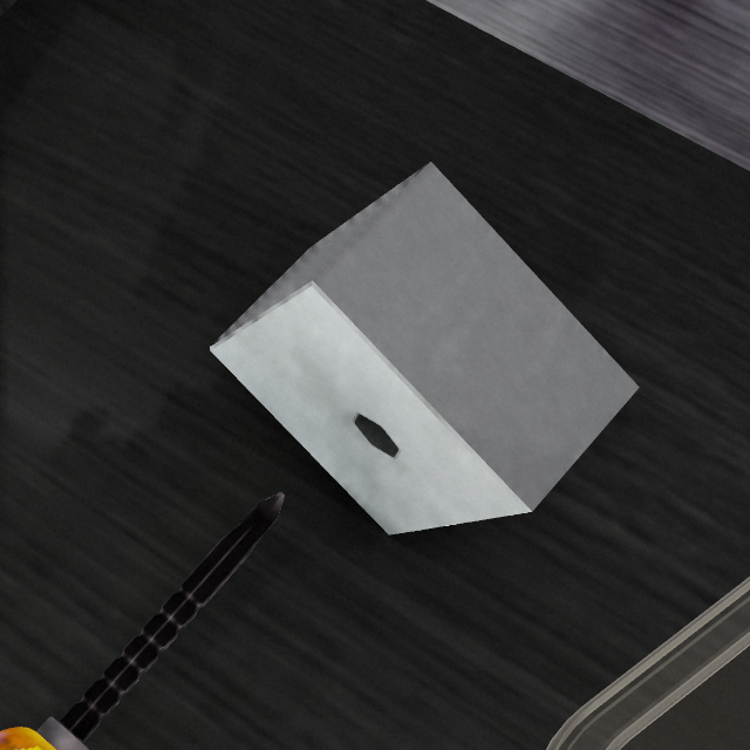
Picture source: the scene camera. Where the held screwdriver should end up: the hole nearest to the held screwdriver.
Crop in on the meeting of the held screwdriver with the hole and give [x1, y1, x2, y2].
[120, 270, 470, 620]
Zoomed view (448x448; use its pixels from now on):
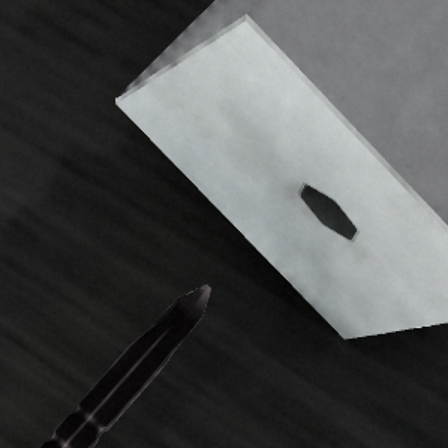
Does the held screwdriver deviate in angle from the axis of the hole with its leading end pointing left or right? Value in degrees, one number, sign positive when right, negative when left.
-2
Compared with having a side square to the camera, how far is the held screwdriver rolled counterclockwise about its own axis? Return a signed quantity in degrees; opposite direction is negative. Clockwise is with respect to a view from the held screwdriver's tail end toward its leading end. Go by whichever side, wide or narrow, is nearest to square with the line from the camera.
-9
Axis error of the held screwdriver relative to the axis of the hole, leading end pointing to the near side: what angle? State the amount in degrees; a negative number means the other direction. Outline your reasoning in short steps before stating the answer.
Leading end at (208, 286)
20 mm back along its center line: (116, 390)
If it were straight, that would be at (114, 386)
The difference has a component of 1.8 px to the far side
At about 1.42 px/mm, that's 1.8 / 1.42 = 1.3 mm
Its tail end leans asin(1.3 / 20) = 4° that way, so its leading end points to the near side
So: 4
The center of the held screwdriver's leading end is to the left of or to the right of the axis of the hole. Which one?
Left
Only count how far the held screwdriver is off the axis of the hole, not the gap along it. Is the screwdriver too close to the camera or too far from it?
Too close
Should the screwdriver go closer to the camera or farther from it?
Farther
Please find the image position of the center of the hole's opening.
(328, 212)
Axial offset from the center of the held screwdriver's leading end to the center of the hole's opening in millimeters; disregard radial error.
22.6 mm
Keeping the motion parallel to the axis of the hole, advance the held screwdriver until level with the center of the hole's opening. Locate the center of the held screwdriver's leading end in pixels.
(310, 178)
